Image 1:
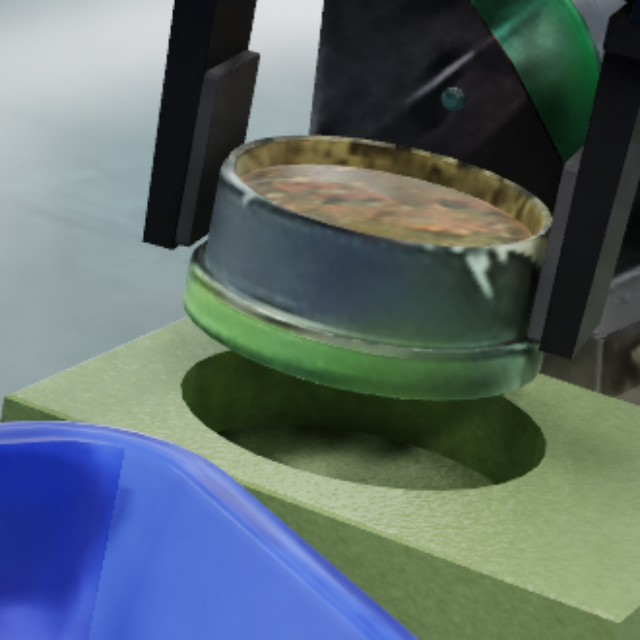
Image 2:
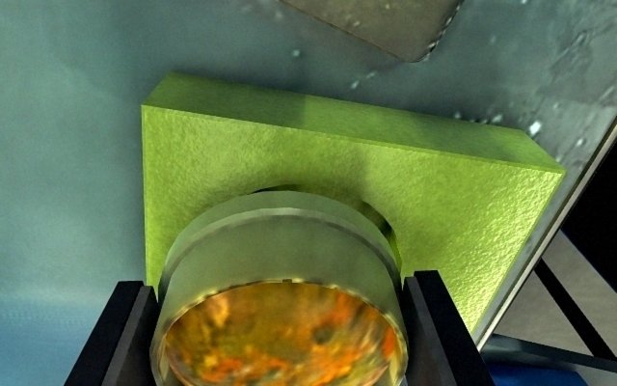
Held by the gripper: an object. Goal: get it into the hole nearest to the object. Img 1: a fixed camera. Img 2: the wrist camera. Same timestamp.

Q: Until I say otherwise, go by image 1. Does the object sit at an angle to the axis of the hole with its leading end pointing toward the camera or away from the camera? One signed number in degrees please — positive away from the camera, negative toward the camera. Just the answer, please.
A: 0
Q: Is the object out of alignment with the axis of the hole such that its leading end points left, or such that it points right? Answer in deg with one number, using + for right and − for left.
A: -1
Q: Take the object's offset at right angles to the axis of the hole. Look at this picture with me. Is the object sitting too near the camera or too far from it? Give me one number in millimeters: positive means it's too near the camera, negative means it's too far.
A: -8.4 mm
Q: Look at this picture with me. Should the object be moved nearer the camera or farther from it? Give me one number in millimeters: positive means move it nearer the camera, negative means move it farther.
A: +8.4 mm
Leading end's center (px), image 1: (361, 333)
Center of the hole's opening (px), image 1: (363, 413)
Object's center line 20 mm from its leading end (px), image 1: (379, 240)
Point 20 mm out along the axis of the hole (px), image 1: (380, 320)
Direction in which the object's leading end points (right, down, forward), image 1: [-0.17, 0.93, 0.31]
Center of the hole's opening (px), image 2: (298, 272)
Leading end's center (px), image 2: (282, 285)
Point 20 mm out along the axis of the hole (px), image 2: (299, 316)
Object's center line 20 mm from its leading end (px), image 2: (282, 336)
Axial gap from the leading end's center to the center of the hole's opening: 13.8 mm
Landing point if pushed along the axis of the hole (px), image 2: (283, 257)
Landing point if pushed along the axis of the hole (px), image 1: (349, 395)
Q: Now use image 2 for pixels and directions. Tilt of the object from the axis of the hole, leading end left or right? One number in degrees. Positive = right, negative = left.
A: -1
